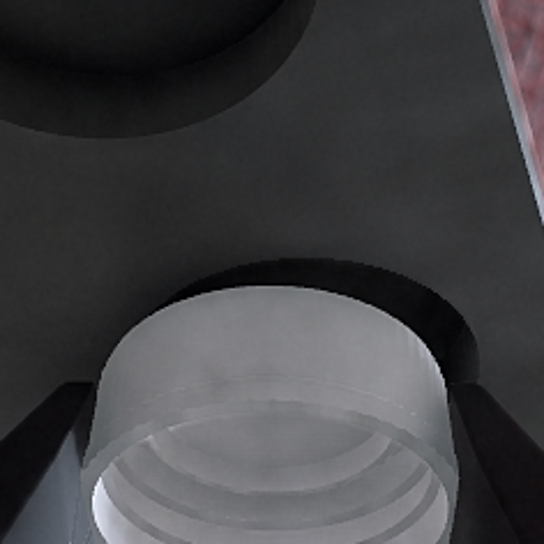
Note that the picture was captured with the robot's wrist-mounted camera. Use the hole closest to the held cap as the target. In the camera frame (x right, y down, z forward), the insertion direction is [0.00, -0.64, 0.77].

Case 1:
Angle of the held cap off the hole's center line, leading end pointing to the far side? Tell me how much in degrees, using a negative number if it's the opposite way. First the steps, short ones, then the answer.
If it were straight, the held cap would be seen about 55° from end-on
It's seen about 54° from end-on
Its rear end leans 55 - 54 = 1° to the near side, so its leading end points to the far side
Answer: 1

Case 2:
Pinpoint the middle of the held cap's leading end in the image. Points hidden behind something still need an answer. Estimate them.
(272, 387)

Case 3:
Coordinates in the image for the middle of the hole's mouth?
(304, 374)

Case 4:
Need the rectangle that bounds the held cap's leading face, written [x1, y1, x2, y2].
[103, 276, 441, 479]

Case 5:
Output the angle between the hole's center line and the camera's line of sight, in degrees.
54

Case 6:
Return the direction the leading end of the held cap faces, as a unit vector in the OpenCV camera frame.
[0.01, -0.64, 0.77]

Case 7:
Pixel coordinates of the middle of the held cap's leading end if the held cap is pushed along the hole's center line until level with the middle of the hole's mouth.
(272, 373)

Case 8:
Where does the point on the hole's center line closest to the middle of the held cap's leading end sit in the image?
(304, 388)

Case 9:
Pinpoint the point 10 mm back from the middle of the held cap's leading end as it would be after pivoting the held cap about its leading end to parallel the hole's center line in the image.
(272, 479)
